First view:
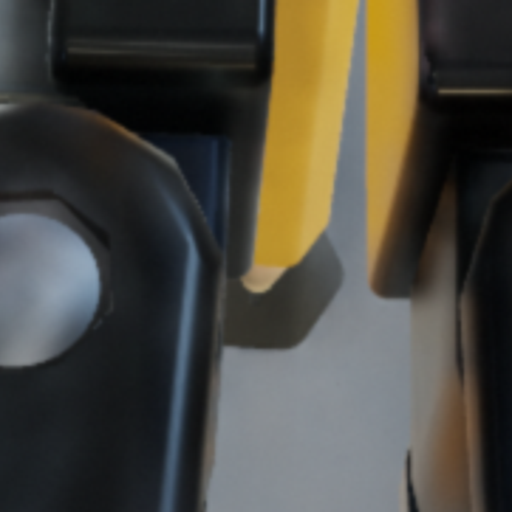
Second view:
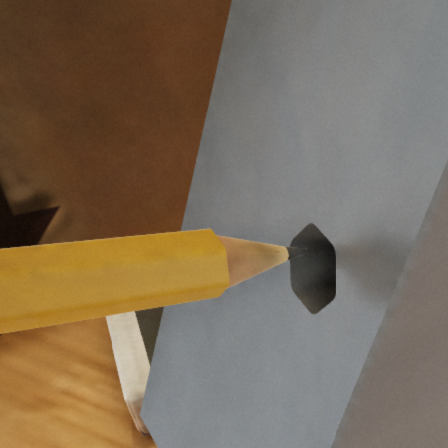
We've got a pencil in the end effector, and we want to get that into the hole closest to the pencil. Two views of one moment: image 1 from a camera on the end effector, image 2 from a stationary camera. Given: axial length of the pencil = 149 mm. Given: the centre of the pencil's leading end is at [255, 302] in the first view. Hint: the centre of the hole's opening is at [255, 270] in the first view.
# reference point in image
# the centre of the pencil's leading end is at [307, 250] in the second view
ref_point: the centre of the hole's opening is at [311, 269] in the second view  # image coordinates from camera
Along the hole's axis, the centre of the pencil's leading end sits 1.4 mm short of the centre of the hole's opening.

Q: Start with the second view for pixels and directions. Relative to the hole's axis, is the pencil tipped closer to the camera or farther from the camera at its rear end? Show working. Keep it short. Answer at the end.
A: If it were straight, the pencil would be seen about 59° from end-on
It's seen about 61° from end-on
Its rear end leans 61 - 59 = 2° farther from the camera, so its leading end points closer to the camera
=> Farther
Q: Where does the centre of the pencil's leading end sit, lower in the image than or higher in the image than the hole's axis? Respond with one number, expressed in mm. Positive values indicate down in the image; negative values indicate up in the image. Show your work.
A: Leading end at [307, 250], hole at [311, 269]
Gap along the axis ≈ 1.4 mm
Pushed straight in, it lands at [317, 250]
Its miss has a component of 18.5 px up in the image
Scale that way ≈ 7.61 px/mm
Offset = 18.5 / 7.61 = 2.4 mm
=> -2.4
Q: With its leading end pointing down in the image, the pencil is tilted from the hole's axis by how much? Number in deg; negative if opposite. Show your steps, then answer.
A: Leading end at [307, 250]
30 mm back along its center line: [23, 287]
If it were straight, that would be at [23, 269]
The difference has a component of 18.2 px down in the image
At about 10.4 px/mm, that's 18.2 / 10.4 = 1.7 mm
Its rear end leans asin(1.7 / 30) = 3° that way, so its leading end points up in the image
=> -3
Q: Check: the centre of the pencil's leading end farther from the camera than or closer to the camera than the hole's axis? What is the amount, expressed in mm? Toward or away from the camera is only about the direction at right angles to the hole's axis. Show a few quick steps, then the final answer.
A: The second view: leading end at [307, 250], hole at [311, 269]
The first view: leading end at [255, 302], hole at [255, 270]
Let g be the gap along the axis, d the offset away from the second view's camera, and s the offset downward in the second view
s ≈ -2.4 mm
In the second view it looks 0.3 mm out along the axis: 0.85 g + 0.52 d + 0.01 s = 0.3
In the first view it looks 0.2 mm across the axis (right is positive): 0.78 d - 0.62 s = 0.2
Solving: g = 1.4 mm, d = -1.7 mm
=> 1.7 mm closer
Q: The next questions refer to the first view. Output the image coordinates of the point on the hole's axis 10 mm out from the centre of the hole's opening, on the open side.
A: [261, 205]
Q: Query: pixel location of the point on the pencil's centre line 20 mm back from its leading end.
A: [270, 145]
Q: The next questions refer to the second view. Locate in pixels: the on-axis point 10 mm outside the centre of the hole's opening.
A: [237, 275]
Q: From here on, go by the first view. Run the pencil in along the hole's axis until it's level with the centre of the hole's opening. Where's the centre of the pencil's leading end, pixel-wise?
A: [254, 311]
